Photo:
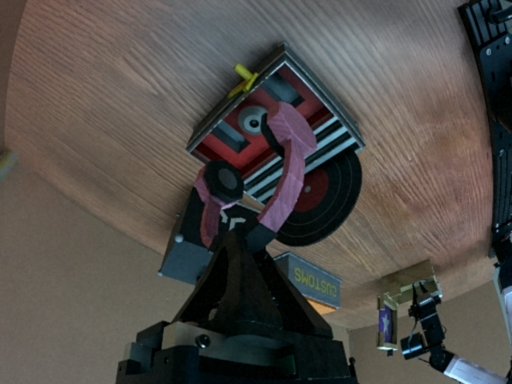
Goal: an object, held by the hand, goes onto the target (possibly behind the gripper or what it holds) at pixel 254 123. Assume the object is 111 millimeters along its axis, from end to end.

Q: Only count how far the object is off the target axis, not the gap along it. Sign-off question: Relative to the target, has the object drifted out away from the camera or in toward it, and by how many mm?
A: In toward the camera, 4.2 mm

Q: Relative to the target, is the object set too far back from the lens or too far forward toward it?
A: Too far forward toward the lens, 4.2 mm.

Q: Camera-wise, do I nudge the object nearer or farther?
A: farther

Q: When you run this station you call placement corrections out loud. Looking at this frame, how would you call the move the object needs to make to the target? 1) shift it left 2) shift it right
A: 1
